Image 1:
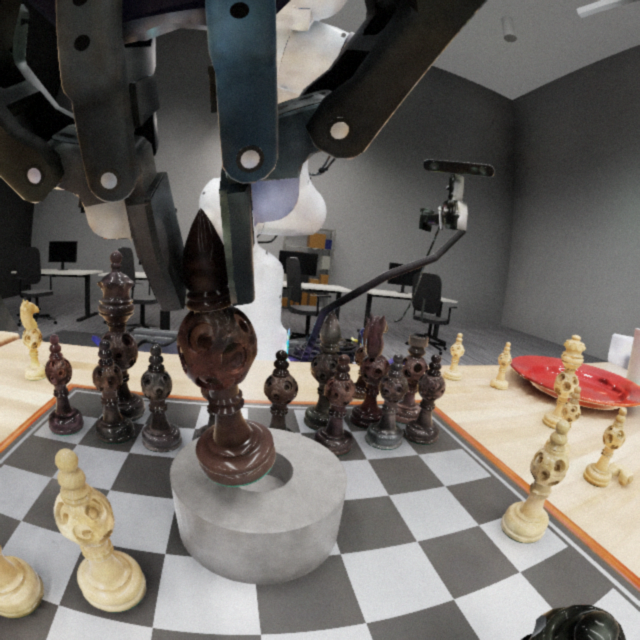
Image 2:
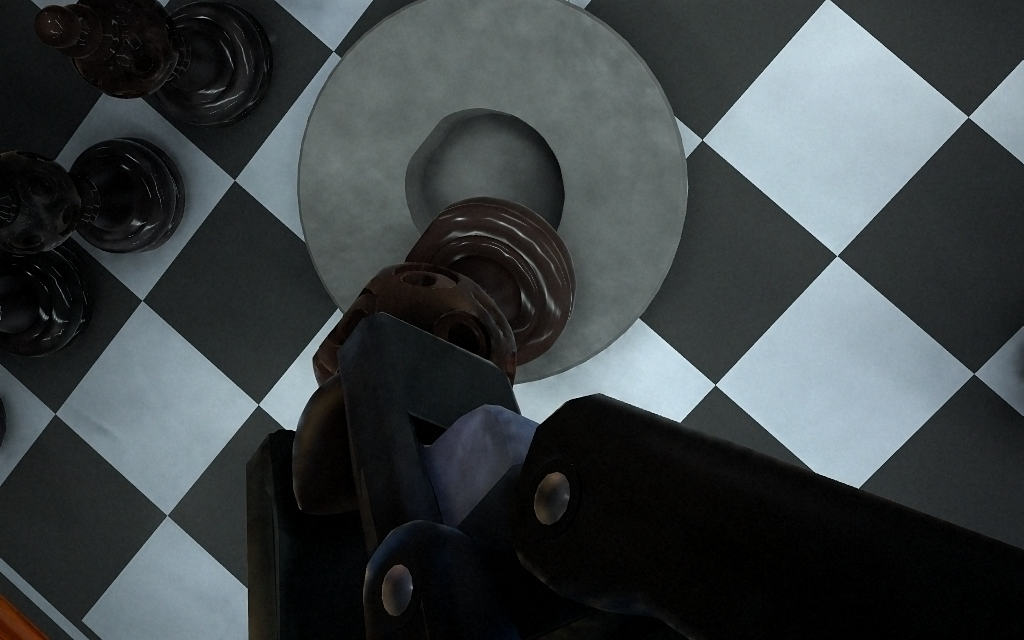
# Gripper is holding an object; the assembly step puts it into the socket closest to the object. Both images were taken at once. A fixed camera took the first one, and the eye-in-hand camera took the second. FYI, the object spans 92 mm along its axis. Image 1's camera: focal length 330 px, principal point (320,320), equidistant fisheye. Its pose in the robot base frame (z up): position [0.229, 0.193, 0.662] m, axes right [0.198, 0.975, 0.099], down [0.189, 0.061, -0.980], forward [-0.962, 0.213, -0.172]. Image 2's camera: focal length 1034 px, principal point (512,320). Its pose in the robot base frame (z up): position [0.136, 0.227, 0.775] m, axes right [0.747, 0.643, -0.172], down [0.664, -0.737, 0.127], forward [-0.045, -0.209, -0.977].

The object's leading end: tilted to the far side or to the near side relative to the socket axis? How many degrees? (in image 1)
5° to the far side

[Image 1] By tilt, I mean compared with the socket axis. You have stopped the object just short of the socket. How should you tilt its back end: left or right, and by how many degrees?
Right, 9°

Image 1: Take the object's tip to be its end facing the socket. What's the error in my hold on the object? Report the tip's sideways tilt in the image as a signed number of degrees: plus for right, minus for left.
9°

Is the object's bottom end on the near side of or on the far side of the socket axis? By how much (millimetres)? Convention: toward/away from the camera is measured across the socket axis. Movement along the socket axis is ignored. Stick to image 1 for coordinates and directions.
14 mm to the near side

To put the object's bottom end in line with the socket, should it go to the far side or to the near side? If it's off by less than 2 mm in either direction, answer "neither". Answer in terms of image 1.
Far side
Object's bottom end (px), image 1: (237,459)
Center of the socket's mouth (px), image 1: (258,468)
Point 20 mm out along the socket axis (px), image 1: (259,430)
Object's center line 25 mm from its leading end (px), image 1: (226,406)
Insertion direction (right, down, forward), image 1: [-0.10, 0.98, 0.17]
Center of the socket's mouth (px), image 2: (485,190)
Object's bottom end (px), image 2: (496,277)
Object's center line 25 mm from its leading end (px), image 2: (462,318)
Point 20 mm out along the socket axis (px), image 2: (463,191)
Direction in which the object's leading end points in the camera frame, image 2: [0.20, -0.30, 0.93]
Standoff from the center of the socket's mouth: 14 mm
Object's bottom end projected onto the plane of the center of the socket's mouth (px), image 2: (509,271)
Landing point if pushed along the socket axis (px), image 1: (238,487)
